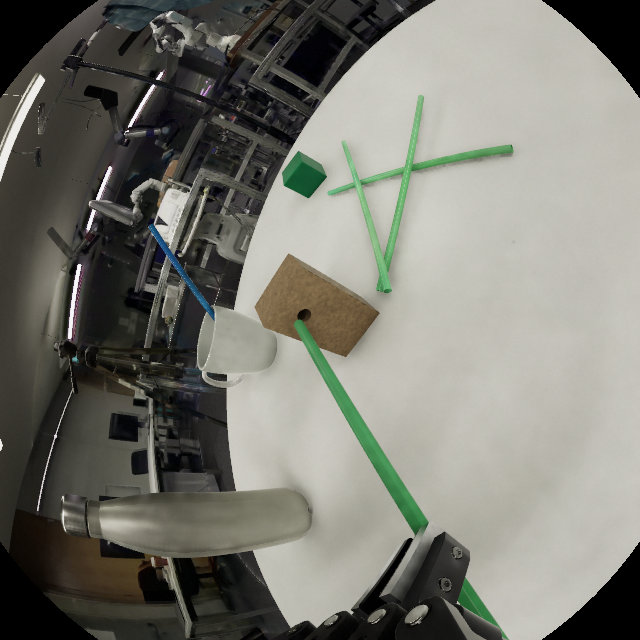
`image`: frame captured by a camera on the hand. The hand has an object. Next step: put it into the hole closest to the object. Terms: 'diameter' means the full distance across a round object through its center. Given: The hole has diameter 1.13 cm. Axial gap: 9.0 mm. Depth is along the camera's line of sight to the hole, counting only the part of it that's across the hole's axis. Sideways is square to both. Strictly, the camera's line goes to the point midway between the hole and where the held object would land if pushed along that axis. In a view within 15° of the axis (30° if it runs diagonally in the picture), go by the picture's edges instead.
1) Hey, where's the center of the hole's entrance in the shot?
x=304, y=315

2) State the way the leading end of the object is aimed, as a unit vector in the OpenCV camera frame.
[-0.37, -0.52, 0.78]

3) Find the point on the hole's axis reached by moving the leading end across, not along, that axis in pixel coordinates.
x=308, y=321

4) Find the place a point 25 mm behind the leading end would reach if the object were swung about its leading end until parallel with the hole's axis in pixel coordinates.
x=312, y=344

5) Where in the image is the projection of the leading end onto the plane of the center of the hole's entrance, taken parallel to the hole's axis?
x=294, y=317

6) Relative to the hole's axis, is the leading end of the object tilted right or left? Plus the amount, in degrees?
2° right

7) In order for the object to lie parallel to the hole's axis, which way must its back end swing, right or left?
right

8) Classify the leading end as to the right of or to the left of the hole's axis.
left

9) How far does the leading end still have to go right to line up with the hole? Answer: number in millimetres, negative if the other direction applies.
6.9

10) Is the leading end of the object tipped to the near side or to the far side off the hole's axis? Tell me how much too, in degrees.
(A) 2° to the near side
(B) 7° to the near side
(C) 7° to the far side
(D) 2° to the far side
D

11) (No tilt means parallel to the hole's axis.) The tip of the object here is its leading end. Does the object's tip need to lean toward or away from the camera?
It needs to lean toward the camera.

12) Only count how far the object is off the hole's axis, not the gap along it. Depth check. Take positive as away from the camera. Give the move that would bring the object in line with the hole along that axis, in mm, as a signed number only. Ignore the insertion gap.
+3.8

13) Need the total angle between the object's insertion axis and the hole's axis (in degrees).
3
